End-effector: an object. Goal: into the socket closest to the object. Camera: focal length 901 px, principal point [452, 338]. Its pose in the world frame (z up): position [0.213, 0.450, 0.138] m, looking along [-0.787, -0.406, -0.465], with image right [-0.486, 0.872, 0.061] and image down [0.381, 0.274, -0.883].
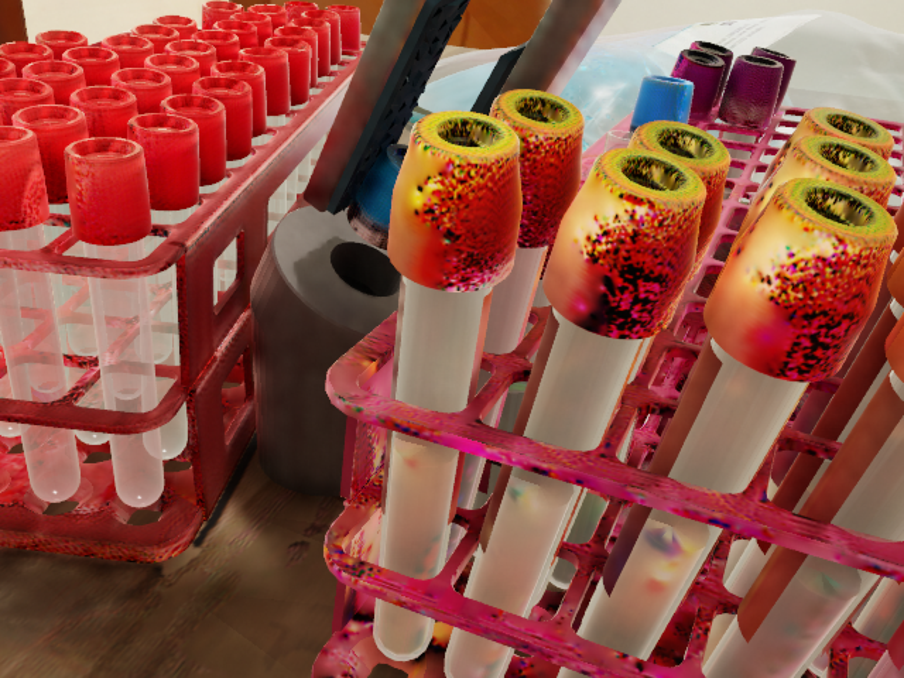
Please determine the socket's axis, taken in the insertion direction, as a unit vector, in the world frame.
[0.00, -0.45, -0.89]
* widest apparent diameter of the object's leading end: 73 px
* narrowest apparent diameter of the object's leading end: 36 px
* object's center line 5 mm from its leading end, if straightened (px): [388, 211]

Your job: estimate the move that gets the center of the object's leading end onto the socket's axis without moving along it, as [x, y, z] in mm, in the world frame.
[-1.3, 1.4, -0.7]

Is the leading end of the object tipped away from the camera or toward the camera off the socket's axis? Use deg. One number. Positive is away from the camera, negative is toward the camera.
-3

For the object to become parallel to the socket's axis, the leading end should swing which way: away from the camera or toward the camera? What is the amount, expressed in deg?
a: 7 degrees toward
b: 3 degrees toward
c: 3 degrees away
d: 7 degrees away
c
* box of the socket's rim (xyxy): [330, 241, 401, 296]
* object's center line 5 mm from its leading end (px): [388, 211]

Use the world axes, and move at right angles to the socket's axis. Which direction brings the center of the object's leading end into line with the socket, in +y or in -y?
+y
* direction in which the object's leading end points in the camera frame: [-0.47, 0.69, 0.55]
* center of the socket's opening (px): [366, 268]
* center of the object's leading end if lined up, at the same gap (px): [387, 230]
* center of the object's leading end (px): [379, 228]
